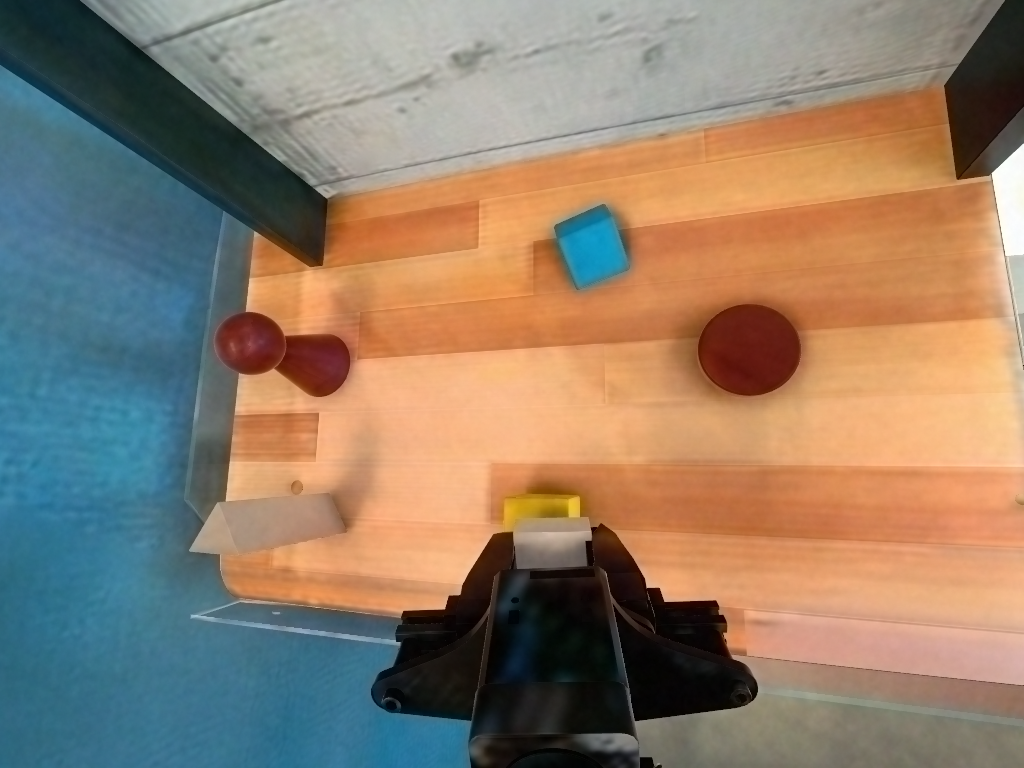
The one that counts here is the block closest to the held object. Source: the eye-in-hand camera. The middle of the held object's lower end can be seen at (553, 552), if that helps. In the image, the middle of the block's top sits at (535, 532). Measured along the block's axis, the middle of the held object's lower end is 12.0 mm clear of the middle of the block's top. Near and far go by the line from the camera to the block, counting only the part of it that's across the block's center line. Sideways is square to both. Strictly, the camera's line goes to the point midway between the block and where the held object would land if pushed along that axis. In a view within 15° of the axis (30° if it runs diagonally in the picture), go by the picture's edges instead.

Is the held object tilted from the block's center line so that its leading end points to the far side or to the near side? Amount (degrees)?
3° to the far side
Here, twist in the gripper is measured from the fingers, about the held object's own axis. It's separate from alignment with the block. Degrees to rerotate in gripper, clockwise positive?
-2°
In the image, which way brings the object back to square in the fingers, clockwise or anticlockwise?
anticlockwise
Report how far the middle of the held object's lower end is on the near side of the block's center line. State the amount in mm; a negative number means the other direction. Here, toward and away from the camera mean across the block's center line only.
6.0
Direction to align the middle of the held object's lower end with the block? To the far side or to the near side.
Far side
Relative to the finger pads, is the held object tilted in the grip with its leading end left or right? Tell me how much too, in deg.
0°
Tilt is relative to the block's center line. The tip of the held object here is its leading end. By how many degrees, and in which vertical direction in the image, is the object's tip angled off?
20° up
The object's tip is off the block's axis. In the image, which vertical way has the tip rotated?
Up
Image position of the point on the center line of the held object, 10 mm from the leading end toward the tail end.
(553, 564)
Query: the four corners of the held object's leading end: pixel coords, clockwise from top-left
(515, 518), (588, 516), (590, 586), (519, 587)
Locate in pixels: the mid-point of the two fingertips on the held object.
(553, 550)
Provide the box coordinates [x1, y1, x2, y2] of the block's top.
[502, 496, 569, 571]
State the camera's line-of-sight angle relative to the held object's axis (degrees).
25
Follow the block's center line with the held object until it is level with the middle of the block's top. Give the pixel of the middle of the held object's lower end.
(559, 547)
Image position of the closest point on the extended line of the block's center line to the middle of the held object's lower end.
(527, 536)
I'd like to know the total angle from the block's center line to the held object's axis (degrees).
20
